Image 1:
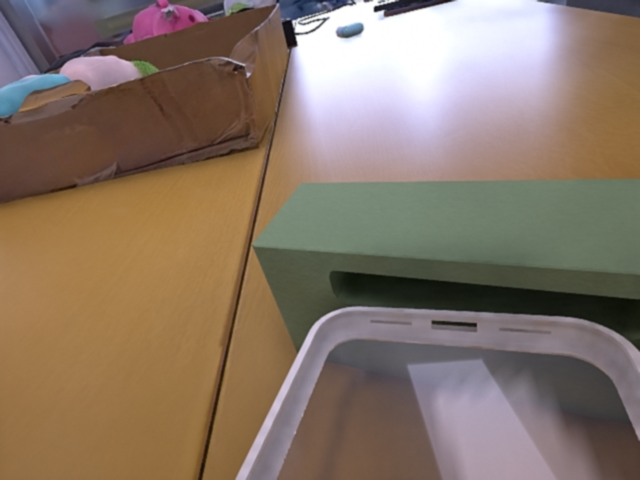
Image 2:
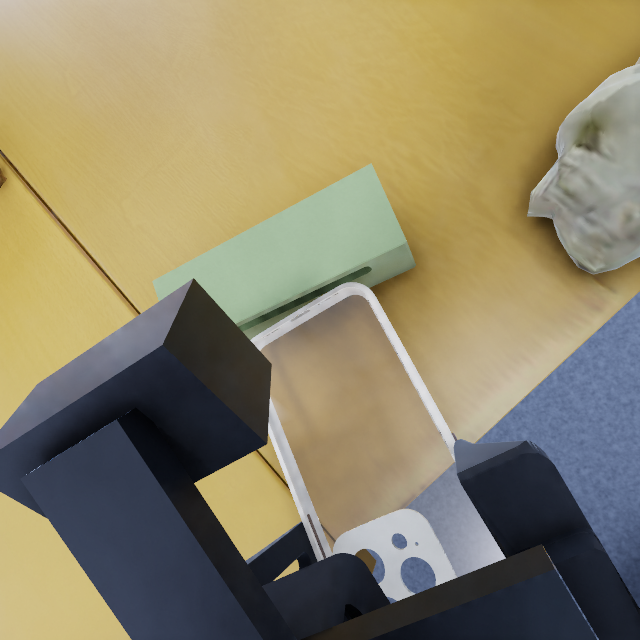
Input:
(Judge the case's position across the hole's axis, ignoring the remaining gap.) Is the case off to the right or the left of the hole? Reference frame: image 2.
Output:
It's off to the left.

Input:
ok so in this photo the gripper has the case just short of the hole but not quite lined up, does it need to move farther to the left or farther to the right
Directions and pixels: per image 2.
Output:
farther to the right

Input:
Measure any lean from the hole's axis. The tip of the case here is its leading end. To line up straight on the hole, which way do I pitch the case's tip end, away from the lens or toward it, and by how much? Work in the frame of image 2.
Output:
Toward the lens, 11.3°

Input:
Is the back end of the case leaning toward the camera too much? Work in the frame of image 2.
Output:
Yes

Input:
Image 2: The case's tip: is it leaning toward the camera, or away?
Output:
away

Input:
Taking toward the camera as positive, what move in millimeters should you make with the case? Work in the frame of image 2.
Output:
4.7 mm

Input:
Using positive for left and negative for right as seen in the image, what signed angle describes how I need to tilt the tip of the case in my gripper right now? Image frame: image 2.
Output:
-3.3°
